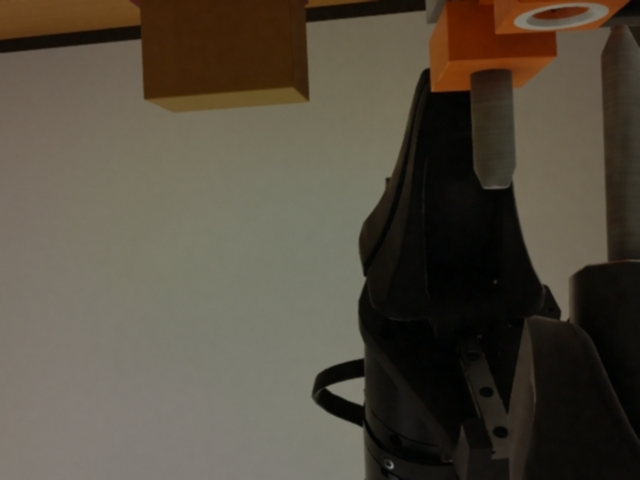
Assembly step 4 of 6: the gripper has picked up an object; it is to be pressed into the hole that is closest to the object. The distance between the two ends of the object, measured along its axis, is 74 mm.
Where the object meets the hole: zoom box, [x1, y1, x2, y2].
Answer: [390, 0, 640, 250]
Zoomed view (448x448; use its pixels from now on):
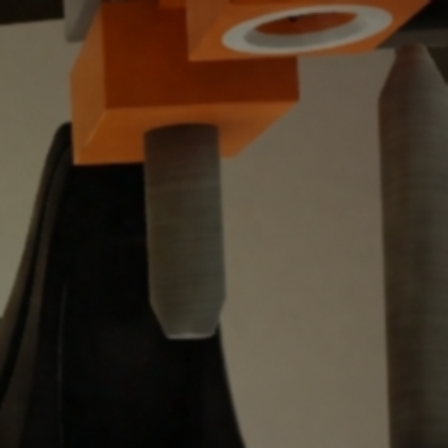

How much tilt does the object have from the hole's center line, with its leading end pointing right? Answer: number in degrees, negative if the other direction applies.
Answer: 1

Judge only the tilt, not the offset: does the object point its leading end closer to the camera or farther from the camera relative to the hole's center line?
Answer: Farther

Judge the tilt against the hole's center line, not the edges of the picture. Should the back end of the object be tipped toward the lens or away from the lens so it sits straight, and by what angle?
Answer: Away from the lens, 14°

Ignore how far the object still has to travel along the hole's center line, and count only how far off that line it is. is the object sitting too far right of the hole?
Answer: yes

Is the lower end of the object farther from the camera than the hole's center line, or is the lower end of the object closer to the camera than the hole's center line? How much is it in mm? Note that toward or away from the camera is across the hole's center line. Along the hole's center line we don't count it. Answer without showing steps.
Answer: Closer, 1 mm

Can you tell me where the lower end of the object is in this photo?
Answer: (411, 46)

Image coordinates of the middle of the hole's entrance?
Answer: (305, 30)

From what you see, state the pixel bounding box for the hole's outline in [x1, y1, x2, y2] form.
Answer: [248, 13, 364, 46]

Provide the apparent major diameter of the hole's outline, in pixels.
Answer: 116 px

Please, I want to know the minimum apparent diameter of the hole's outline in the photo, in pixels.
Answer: 29 px

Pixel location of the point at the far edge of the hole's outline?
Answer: (308, 44)

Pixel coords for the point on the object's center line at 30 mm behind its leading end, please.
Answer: (424, 368)

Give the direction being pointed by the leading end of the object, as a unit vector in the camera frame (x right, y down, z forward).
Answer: [0.05, -0.97, 0.23]

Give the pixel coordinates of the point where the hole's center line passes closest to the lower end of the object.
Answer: (307, 61)

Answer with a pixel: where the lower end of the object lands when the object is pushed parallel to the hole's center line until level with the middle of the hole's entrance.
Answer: (409, 14)
